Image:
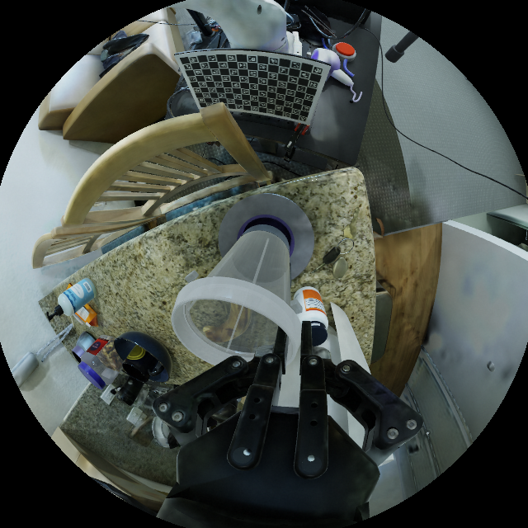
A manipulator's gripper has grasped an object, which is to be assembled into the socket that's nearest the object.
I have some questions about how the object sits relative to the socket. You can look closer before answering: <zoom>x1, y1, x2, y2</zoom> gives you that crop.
<zoom>150, 150, 350, 350</zoom>
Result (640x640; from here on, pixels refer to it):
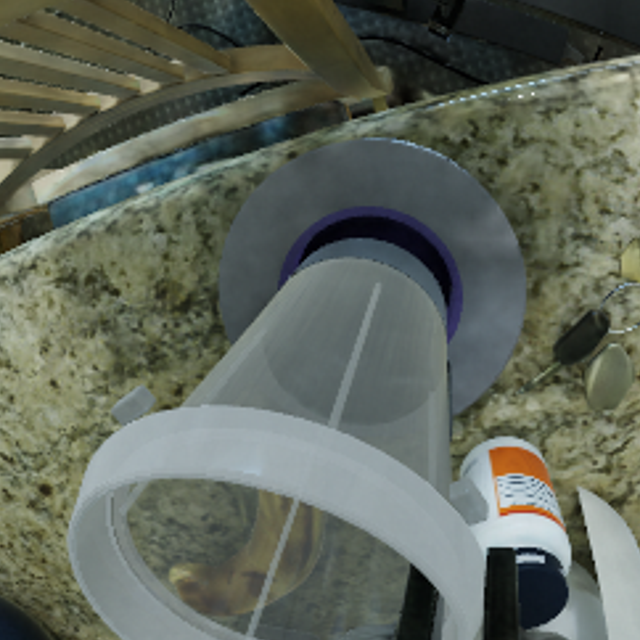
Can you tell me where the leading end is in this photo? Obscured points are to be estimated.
(365, 313)
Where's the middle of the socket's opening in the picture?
(369, 299)
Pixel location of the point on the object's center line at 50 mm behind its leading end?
(343, 374)
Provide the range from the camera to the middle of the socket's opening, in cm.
27.2 cm
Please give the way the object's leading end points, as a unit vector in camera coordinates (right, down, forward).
[0.16, -0.52, 0.84]
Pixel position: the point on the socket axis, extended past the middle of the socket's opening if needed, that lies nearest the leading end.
(367, 304)
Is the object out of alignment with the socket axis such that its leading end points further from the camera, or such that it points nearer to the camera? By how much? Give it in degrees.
nearer, 10 degrees
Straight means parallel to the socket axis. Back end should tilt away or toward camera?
toward
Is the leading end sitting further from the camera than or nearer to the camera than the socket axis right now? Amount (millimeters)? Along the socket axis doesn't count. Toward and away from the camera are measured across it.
further, 4.4 mm
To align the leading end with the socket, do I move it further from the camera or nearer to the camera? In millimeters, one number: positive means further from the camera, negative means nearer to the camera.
-4.4
